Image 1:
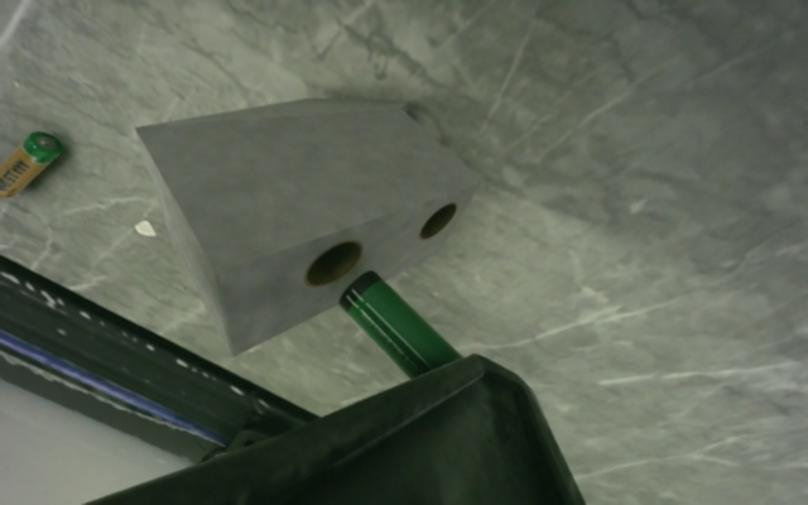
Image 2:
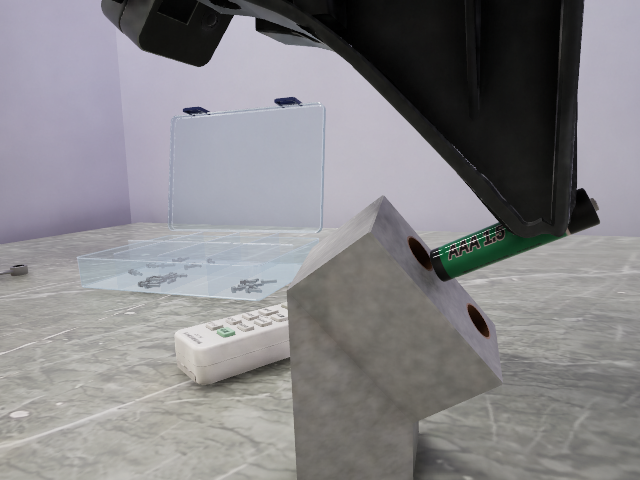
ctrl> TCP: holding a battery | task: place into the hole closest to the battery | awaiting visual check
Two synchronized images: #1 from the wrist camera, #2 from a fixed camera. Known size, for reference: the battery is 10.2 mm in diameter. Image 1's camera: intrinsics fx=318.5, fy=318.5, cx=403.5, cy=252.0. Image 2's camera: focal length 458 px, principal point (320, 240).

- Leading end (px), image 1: (354, 286)
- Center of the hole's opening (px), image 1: (335, 264)
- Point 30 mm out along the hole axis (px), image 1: (438, 402)
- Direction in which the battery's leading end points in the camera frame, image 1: [-0.72, -0.66, 0.22]
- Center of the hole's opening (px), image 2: (420, 253)
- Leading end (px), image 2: (436, 266)
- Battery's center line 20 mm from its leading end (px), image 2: (502, 240)
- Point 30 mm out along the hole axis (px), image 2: (507, 197)
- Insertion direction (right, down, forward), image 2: [-0.71, 0.53, 0.47]
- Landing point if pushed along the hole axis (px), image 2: (427, 271)
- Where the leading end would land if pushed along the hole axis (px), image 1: (346, 275)
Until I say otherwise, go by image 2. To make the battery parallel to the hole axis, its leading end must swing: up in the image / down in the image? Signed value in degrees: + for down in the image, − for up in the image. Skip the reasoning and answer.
10
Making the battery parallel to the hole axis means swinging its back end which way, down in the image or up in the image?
Up
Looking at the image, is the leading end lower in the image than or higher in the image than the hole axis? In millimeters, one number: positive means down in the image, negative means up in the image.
5.9
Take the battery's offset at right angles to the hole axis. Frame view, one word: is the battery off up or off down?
down
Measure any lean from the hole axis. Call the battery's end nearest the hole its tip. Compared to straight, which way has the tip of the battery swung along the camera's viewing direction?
Toward the camera
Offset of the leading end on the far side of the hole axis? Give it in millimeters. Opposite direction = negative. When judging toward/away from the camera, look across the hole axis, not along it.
-4.2
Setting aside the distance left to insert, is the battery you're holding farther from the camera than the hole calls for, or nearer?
Nearer
